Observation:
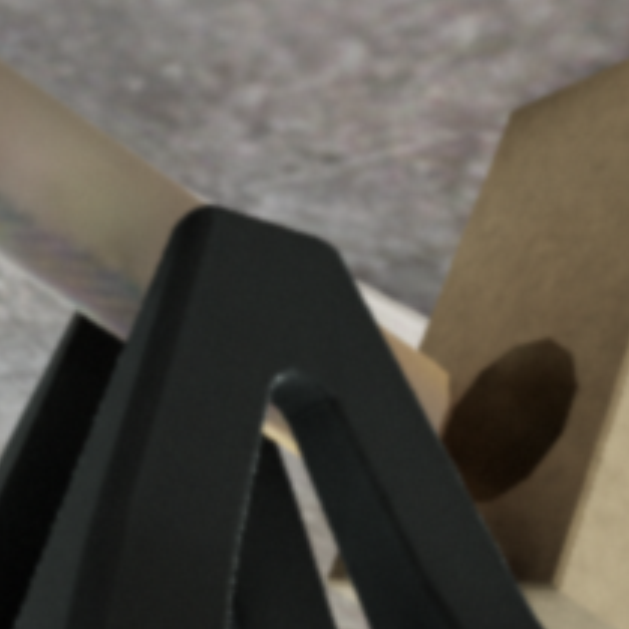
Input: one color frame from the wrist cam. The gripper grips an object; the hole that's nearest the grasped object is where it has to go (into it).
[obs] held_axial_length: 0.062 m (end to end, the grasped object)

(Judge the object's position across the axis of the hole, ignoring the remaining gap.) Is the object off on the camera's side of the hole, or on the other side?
the other side
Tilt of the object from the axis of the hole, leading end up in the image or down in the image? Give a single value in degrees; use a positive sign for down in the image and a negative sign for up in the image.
0
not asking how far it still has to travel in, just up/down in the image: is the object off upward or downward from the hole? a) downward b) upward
a
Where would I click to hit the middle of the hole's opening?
(503, 421)
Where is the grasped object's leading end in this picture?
(395, 428)
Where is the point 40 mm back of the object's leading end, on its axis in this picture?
(29, 181)
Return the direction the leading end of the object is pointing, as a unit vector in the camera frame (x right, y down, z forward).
[0.81, 0.55, 0.21]
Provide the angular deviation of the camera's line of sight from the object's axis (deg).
62°
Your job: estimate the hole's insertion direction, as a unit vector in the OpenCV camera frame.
[0.81, 0.54, 0.21]
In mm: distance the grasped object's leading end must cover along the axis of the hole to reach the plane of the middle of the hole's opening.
5 mm
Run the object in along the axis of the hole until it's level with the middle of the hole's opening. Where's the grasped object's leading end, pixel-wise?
(437, 456)
